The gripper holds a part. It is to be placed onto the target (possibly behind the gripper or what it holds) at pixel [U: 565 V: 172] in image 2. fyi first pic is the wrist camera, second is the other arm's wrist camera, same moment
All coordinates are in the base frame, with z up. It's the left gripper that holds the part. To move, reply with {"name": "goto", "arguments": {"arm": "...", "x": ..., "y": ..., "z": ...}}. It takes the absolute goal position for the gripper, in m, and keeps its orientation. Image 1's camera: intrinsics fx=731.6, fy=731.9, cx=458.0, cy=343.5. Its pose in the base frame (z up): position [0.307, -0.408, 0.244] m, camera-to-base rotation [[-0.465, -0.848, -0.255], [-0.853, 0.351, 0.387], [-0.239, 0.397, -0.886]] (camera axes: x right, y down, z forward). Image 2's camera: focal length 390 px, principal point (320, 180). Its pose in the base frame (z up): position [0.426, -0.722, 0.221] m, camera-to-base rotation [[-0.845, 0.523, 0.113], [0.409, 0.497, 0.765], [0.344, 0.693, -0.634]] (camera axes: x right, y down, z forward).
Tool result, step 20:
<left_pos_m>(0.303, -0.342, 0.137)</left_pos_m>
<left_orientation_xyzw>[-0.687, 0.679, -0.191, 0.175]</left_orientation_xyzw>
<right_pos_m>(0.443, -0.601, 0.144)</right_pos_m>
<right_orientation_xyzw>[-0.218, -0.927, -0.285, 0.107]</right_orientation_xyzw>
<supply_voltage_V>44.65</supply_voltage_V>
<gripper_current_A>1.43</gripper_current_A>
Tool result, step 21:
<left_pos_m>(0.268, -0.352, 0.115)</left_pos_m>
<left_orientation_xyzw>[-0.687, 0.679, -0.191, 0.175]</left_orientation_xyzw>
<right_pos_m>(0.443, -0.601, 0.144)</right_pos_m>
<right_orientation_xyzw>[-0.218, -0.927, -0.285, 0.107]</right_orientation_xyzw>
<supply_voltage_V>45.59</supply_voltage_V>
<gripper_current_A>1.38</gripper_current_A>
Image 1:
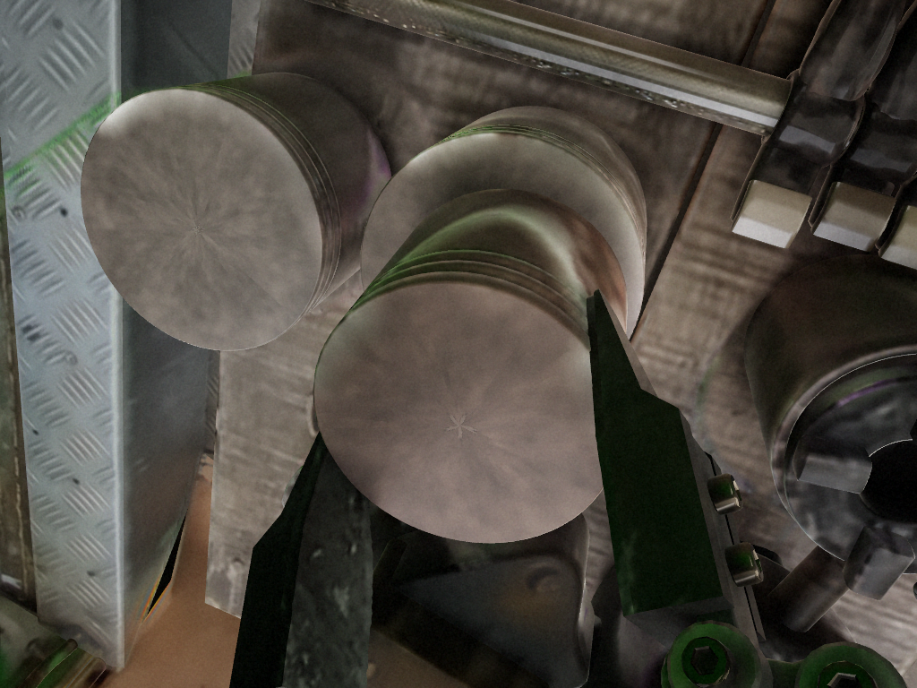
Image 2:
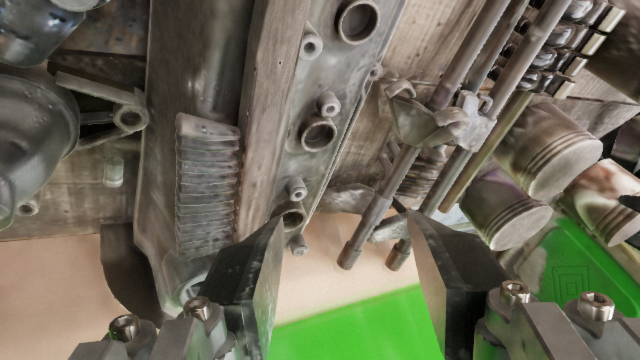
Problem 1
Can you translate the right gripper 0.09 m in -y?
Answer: {"name": "goto", "arguments": {"arm": "right", "x": 0.443, "y": -0.691, "z": 0.144}}
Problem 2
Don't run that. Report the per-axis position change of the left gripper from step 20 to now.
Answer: (-0.035, -0.010, -0.022)
